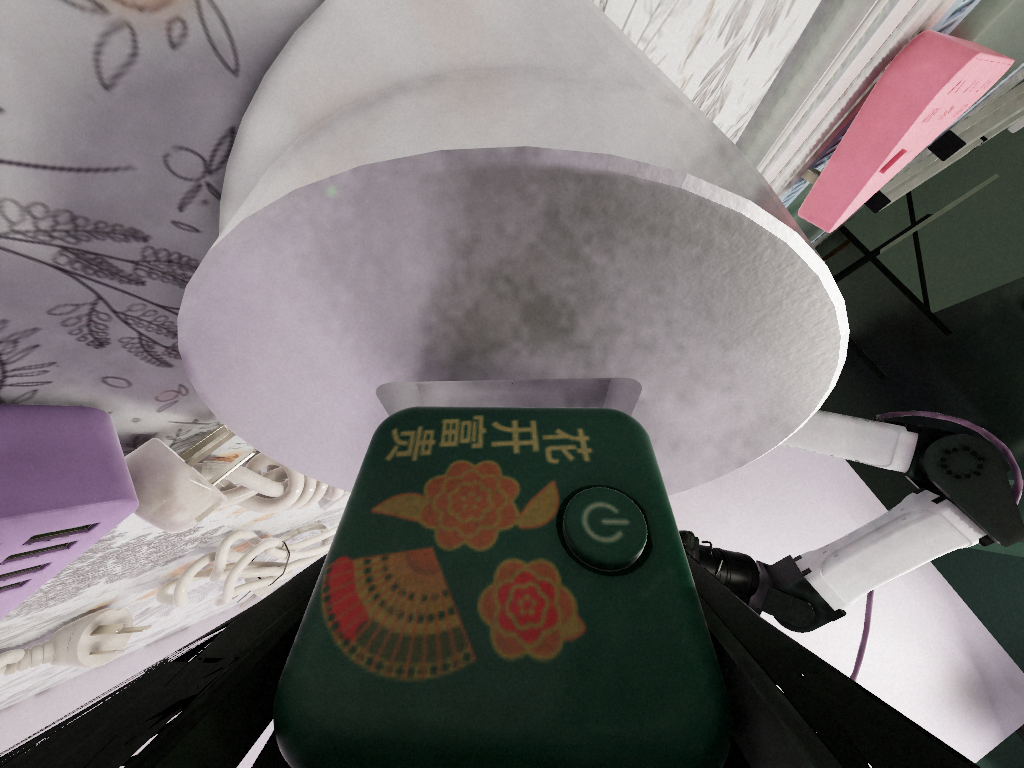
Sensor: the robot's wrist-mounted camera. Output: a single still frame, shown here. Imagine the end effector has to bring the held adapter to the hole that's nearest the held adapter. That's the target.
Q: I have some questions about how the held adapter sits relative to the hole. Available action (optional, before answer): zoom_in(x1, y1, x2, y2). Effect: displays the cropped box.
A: zoom_in(210, 210, 750, 750)
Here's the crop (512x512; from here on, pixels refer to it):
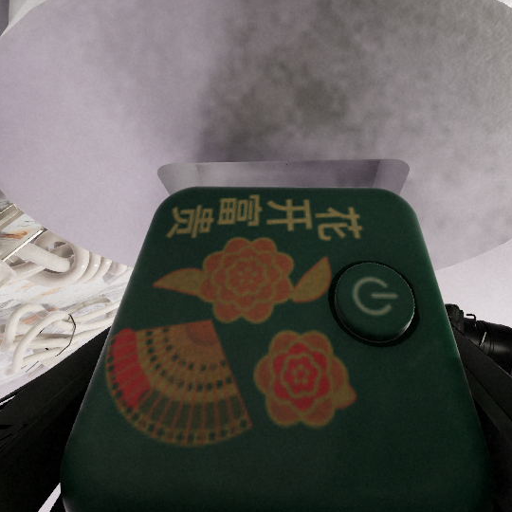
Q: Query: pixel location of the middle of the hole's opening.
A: (286, 219)
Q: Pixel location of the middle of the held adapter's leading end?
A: (287, 250)
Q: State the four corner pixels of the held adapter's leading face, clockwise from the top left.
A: (179, 181), (393, 182), (363, 298), (215, 295)
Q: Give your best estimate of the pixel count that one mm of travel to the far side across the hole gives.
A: 1.5
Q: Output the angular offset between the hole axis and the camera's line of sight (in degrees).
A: 64
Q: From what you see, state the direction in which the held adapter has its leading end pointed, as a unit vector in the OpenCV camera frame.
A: [0.03, -0.68, 0.73]
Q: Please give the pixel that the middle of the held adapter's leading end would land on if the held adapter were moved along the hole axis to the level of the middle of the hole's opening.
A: (287, 221)
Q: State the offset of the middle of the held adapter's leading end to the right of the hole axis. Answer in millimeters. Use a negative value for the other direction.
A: 0
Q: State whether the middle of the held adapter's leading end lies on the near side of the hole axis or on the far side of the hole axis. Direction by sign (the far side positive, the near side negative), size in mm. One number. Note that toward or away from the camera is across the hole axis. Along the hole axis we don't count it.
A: 1
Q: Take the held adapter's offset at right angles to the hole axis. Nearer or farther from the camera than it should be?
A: farther
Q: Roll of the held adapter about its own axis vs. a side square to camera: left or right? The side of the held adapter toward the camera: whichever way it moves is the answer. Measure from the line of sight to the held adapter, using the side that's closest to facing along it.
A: Left
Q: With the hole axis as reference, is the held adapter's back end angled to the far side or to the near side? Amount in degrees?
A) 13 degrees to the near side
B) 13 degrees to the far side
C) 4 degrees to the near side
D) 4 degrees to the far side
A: A
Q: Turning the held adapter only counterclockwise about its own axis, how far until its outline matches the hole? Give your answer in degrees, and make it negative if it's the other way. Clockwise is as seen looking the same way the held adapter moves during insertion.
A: 1
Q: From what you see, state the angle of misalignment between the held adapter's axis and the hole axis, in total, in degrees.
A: 13
